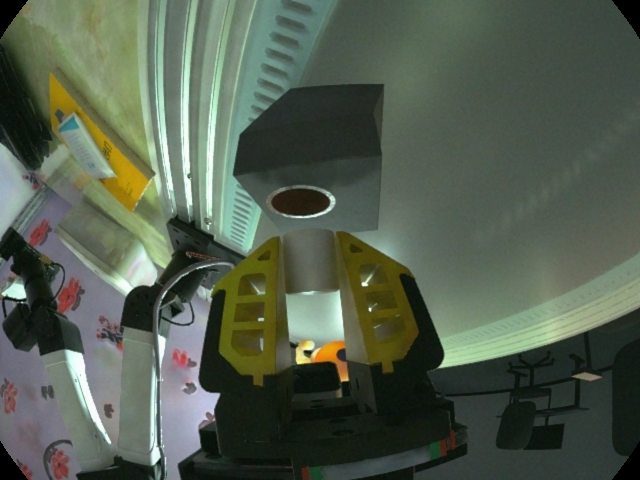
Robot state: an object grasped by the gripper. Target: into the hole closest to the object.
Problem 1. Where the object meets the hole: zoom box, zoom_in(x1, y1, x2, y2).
zoom_in(220, 170, 370, 320)
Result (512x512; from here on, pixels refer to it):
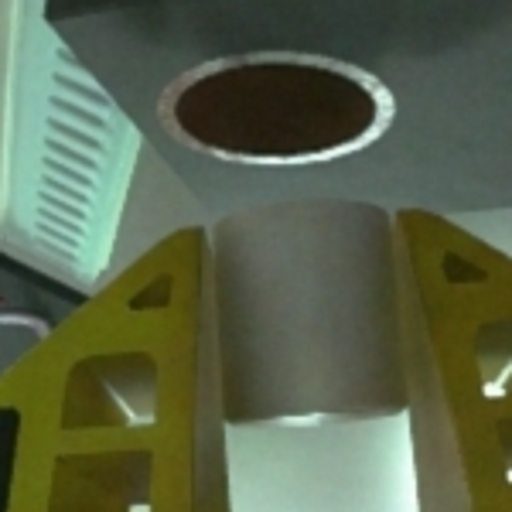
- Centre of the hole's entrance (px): (275, 114)
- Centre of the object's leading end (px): (301, 226)
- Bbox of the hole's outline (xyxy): [174, 62, 377, 157]
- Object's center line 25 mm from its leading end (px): (316, 413)
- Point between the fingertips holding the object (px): (302, 236)
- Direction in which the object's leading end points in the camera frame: [-0.09, -0.96, 0.25]
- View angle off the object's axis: 74 degrees
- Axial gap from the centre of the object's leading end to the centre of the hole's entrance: 15.2 mm
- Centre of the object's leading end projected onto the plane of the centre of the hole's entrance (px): (299, 125)

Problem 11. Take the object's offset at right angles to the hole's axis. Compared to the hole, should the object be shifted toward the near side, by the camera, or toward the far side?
Toward the near side, 3.3 mm.

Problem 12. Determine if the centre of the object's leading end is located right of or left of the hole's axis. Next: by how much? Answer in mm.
Right, 3.4 mm

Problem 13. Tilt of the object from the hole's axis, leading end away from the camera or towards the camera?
Towards

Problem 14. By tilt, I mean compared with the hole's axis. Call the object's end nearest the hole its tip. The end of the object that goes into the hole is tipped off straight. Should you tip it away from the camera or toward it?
away
